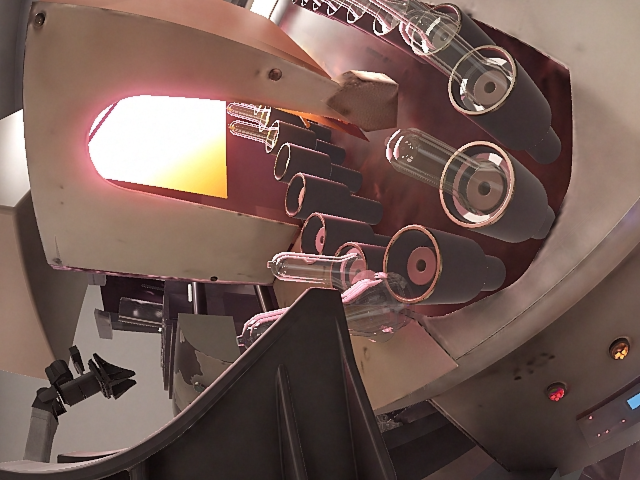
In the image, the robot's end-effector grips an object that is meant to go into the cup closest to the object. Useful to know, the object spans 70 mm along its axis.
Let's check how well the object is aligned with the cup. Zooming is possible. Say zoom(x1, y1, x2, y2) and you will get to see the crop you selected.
zoom(220, 150, 530, 460)
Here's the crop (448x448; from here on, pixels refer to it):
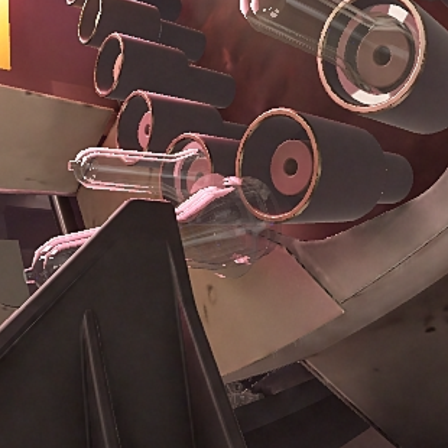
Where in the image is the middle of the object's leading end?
[252, 216]
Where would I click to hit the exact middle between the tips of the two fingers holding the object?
[135, 216]
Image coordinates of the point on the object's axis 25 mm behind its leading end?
[186, 236]
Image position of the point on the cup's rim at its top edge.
[275, 115]
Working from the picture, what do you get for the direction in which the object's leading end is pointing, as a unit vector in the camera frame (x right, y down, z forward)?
[0.87, -0.11, 0.49]
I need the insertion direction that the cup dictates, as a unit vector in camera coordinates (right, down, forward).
[0.86, 0.13, 0.49]
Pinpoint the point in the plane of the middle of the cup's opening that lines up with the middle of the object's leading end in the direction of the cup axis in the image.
[279, 216]
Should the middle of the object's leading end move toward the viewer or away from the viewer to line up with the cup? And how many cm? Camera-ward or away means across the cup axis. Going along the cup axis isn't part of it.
0.43 cm away
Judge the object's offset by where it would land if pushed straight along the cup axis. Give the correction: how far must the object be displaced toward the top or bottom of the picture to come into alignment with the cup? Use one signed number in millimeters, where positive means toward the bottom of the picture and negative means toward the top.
-16.8 mm
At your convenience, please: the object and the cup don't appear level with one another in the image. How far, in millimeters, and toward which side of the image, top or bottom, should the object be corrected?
Toward the top, 16.8 mm
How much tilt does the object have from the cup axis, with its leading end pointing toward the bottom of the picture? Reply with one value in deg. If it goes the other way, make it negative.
-14
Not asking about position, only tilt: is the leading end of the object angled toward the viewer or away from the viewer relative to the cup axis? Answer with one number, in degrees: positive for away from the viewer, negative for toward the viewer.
-1
